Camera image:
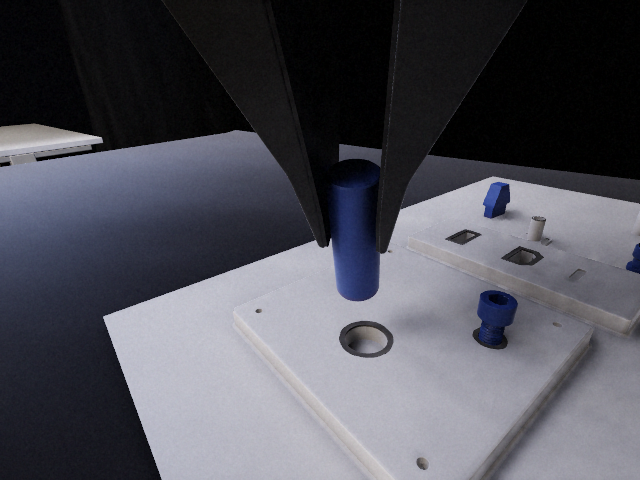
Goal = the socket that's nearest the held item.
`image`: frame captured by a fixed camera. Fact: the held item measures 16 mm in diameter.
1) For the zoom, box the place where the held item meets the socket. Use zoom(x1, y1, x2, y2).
zoom(250, 110, 530, 390)
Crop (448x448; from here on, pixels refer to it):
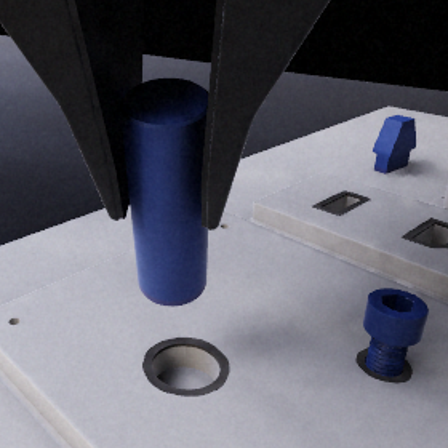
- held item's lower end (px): x=172, y=279
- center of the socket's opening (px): x=185, y=365
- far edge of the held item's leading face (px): x=172, y=254
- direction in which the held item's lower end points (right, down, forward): [0.10, 0.73, 0.68]
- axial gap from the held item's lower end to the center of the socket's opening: 25.1 mm
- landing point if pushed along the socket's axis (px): x=170, y=364
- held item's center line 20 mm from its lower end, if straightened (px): x=173, y=202

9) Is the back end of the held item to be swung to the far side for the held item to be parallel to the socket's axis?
yes

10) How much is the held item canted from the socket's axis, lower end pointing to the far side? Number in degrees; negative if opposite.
18

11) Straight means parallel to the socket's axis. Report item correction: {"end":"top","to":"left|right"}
{"end":"top","to":"right"}

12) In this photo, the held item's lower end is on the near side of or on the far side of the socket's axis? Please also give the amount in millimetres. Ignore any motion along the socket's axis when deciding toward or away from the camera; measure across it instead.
0.1 mm to the far side
